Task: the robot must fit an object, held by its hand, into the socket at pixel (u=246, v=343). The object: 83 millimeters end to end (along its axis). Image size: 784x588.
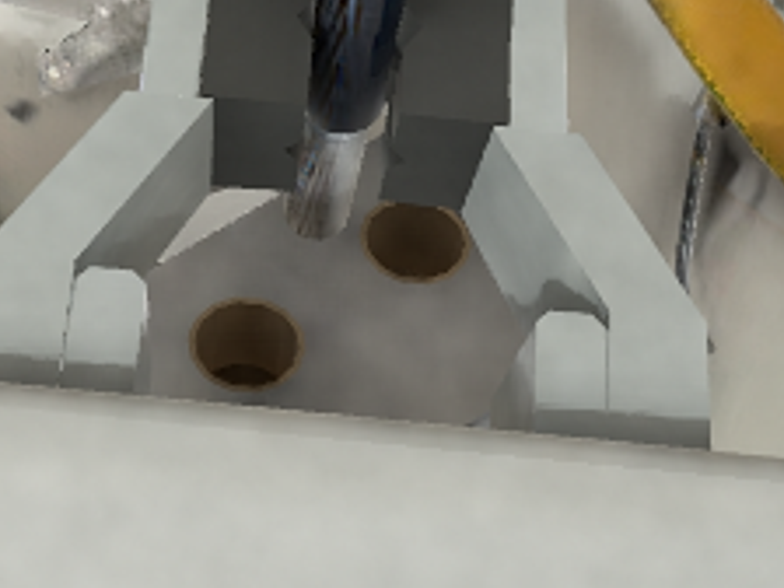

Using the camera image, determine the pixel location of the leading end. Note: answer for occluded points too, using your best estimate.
(315, 215)
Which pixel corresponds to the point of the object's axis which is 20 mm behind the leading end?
(326, 140)
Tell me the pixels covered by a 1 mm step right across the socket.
8.0
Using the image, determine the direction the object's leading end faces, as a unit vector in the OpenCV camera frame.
[-0.03, 0.42, 0.91]
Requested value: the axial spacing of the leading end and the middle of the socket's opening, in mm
14
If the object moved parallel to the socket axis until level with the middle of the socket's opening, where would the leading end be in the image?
(308, 274)
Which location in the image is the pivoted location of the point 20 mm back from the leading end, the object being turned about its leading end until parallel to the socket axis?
(327, 117)
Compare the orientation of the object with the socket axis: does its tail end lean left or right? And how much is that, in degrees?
0°
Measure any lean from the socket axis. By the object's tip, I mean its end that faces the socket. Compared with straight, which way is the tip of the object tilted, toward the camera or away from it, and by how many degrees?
Away from the camera, 9°
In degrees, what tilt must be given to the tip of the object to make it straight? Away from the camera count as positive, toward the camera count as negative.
-9°
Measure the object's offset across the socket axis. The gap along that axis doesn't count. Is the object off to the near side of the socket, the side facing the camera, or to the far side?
far
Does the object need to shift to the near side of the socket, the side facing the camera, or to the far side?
near
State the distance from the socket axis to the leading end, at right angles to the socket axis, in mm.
13
